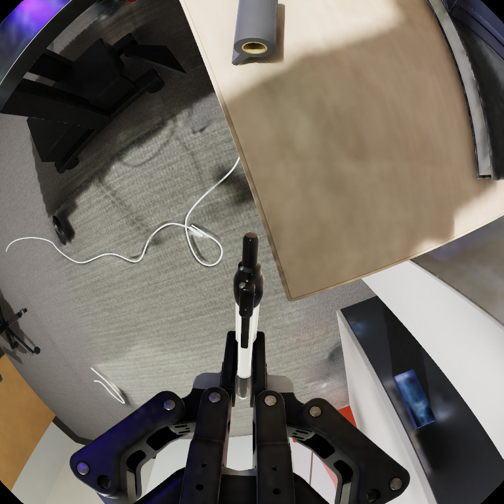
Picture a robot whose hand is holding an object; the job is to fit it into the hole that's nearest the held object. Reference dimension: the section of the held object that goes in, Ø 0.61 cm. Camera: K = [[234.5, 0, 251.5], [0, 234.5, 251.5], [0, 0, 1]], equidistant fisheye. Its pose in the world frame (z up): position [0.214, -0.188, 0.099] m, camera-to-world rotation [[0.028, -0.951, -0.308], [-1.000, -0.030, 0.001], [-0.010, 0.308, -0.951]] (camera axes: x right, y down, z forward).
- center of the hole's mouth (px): (254, 48)
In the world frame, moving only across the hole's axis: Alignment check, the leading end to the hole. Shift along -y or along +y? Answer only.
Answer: +y
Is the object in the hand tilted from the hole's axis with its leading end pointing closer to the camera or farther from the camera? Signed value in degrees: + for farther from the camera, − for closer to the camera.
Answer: -14
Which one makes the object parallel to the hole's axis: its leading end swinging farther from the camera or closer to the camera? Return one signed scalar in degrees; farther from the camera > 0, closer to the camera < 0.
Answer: 14
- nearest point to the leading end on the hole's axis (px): (242, 234)
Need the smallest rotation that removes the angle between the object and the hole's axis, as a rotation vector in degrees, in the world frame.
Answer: [0, 14, 0]
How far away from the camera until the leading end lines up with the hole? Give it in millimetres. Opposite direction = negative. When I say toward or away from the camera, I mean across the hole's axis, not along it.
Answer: -1.0
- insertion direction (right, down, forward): [0.06, -0.95, -0.31]
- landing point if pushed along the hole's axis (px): (263, 49)
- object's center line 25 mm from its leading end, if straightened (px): (247, 295)
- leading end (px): (251, 234)
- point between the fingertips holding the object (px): (245, 341)
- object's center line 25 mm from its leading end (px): (248, 286)
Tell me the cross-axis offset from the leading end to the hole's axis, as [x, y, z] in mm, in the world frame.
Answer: [0.1, 3.2, 1.1]
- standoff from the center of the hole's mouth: 71.4 mm
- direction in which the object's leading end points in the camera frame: [0.05, -0.85, -0.53]
